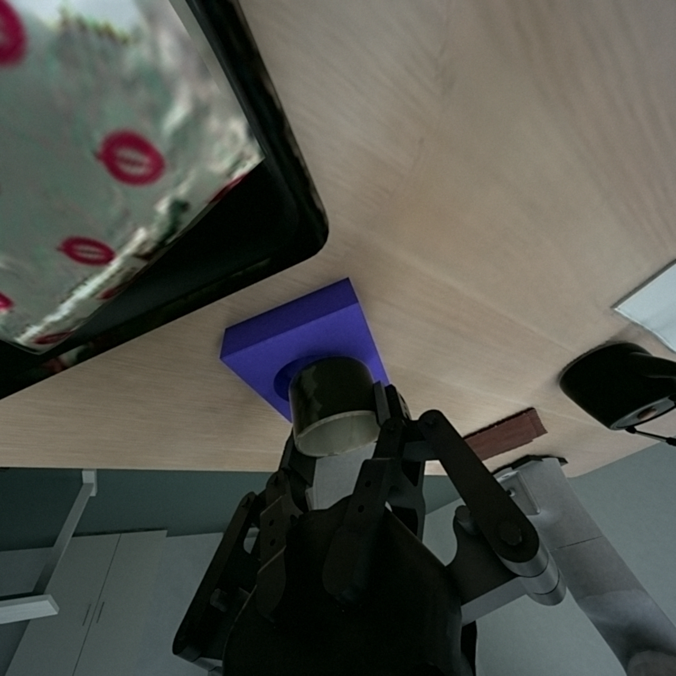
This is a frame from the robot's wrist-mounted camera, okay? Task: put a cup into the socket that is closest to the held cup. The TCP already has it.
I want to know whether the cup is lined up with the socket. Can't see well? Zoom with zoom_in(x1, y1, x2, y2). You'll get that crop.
zoom_in(240, 290, 430, 480)
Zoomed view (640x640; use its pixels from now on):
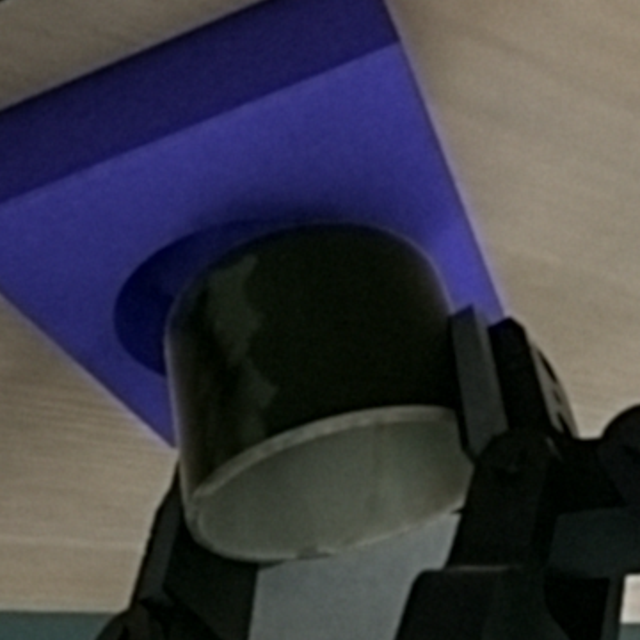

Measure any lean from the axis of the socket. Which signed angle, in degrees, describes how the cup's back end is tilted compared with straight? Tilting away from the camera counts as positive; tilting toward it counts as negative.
+3°

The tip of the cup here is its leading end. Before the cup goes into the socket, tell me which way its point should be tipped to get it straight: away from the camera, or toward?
Away

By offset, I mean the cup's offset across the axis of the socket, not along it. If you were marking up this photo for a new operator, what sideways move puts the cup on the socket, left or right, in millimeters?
Left, 11 mm

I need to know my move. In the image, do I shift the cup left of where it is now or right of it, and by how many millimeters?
Left of it, 11 mm

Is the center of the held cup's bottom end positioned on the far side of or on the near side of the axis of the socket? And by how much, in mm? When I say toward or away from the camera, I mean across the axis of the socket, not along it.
Near side, 15 mm

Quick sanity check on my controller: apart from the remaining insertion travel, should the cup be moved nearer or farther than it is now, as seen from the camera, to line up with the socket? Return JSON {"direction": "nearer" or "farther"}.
{"direction": "farther"}

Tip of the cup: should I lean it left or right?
Right.

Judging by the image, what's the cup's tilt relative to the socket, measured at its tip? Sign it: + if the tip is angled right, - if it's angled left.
-2°

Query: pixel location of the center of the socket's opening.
[250, 310]

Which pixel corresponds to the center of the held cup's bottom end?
[300, 295]

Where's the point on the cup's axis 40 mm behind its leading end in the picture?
[342, 476]

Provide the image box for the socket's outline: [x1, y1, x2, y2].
[112, 218, 381, 385]

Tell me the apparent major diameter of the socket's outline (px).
271 px

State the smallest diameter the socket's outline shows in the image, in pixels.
163 px

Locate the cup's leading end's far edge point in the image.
[308, 358]

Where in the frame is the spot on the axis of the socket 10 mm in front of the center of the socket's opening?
[255, 346]

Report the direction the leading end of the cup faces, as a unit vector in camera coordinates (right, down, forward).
[-0.21, -0.71, 0.67]

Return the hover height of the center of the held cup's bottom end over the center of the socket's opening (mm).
10 mm

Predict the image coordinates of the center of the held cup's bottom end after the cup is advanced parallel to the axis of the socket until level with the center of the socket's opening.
[293, 260]
